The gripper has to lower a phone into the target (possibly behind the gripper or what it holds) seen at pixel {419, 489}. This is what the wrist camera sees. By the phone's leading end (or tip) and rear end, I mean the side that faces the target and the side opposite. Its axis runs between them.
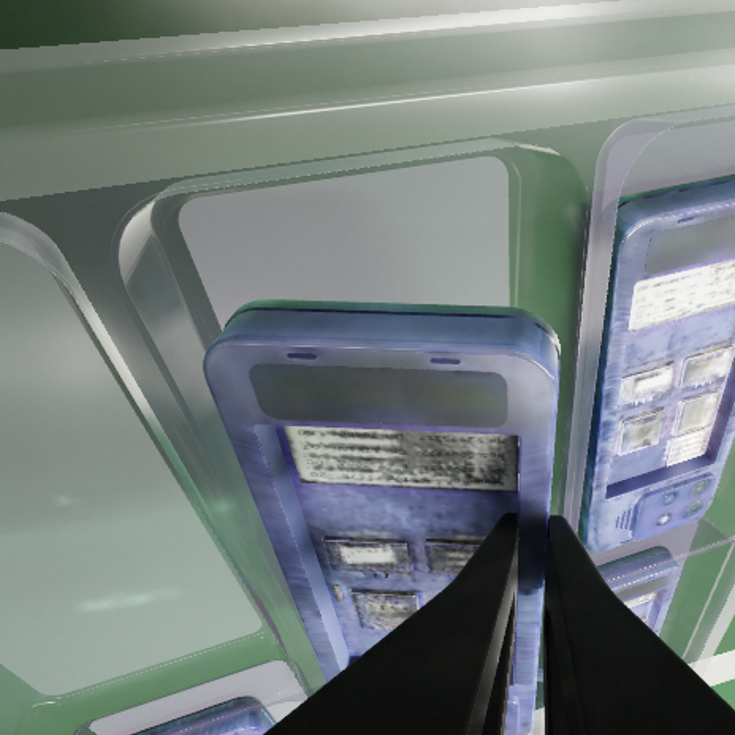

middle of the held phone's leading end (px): (440, 556)
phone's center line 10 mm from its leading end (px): (433, 593)
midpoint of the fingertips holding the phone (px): (533, 538)
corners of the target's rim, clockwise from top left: (78, 206), (594, 134), (552, 600), (325, 680)
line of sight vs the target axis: 48 degrees
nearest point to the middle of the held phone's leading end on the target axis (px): (444, 557)
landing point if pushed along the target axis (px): (415, 488)
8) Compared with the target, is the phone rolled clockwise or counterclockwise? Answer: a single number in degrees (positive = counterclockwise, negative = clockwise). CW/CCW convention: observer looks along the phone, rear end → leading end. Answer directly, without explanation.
-1
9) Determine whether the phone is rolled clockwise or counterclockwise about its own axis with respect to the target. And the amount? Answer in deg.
clockwise, 1 degree
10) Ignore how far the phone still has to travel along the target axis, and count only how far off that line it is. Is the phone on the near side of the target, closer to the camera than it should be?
Yes
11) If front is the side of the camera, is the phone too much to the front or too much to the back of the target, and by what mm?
Too much to the front, 1 mm.
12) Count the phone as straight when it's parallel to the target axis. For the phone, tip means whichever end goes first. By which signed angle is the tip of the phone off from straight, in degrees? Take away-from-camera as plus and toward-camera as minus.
+7°
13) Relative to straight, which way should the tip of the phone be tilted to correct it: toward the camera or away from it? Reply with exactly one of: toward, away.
toward
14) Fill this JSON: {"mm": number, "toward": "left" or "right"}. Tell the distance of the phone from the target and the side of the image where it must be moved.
{"mm": 1, "toward": "right"}
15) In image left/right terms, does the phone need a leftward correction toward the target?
No
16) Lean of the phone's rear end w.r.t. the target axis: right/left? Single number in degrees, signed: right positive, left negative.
-24
